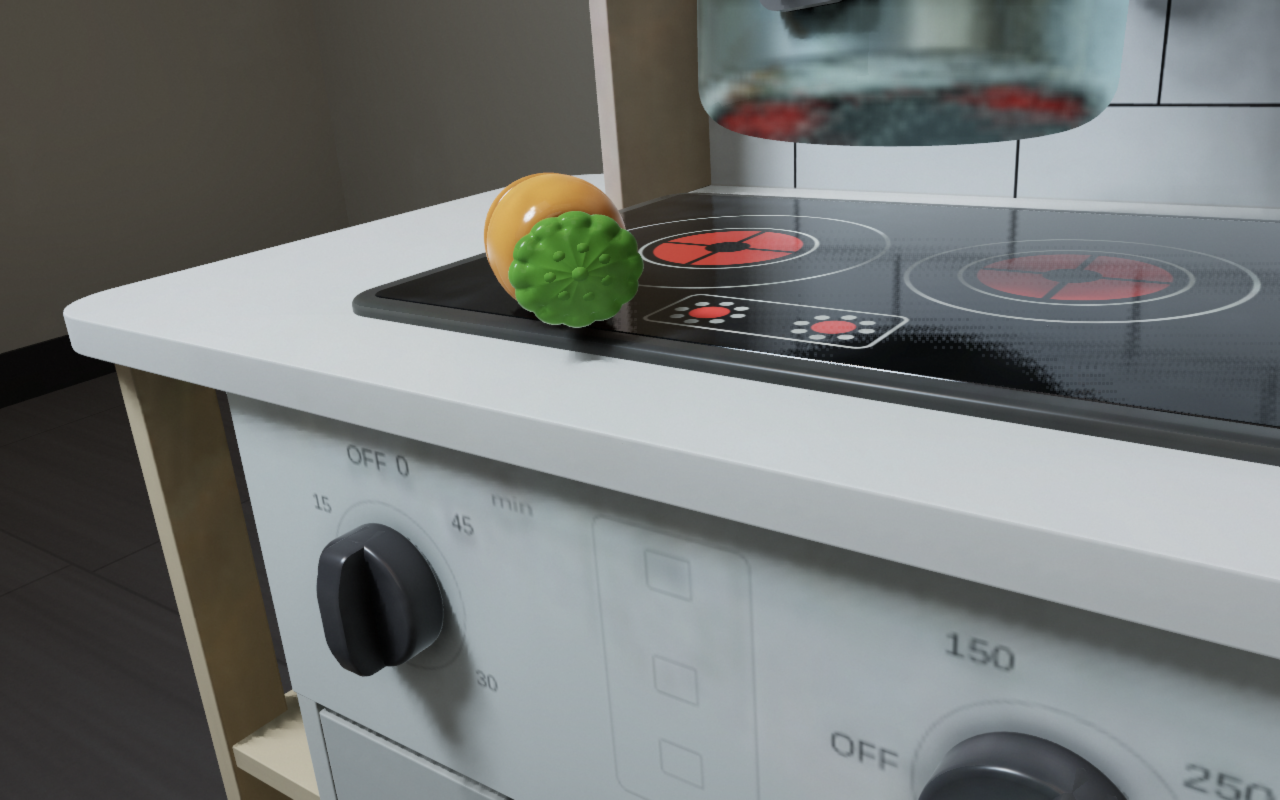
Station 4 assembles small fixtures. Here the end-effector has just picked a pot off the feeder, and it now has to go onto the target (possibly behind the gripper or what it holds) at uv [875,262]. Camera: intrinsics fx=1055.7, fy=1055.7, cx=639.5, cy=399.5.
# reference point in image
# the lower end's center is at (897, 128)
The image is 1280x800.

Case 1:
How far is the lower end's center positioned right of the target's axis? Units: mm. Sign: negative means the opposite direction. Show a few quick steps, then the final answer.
Lower end at (897, 128), target at (875, 262)
Gap along the axis ≈ 42.4 mm
Pushed straight on, it lands at (895, 278)
Its miss has a component of 19.5 px right
Scale that way ≈ 3.46 px/mm
Offset = 19.5 / 3.46 = 5.6 mm
Final answer: 5.6
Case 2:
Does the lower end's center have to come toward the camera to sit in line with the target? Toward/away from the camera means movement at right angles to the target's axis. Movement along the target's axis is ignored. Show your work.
Lower end at (897, 128), target at (875, 262)
Gap along the axis ≈ 42.4 mm
Pushed straight on, it lands at (895, 278)
Its miss has a component of 16.1 px toward the camera
Scale that way ≈ 0.83 px/mm
Offset = 16.1 / 0.83 = 19.4 mm
Final answer: No
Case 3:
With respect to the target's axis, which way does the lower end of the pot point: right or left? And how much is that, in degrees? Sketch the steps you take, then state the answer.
Lower end at (897, 128)
30 mm back along its center line: (903, 14)
If it were straight, that would be at (899, 11)
The difference has a component of 4.5 px right
At about 3.87 px/mm, that's 4.5 / 3.87 = 1.2 mm
Its upper end leans asin(1.2 / 30) = 2° that way, so its lower end points left
Final answer: 2° left
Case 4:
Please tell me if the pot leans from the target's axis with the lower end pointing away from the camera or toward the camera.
Toward
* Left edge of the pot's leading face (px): (718, 129)
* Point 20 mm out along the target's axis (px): (876, 197)
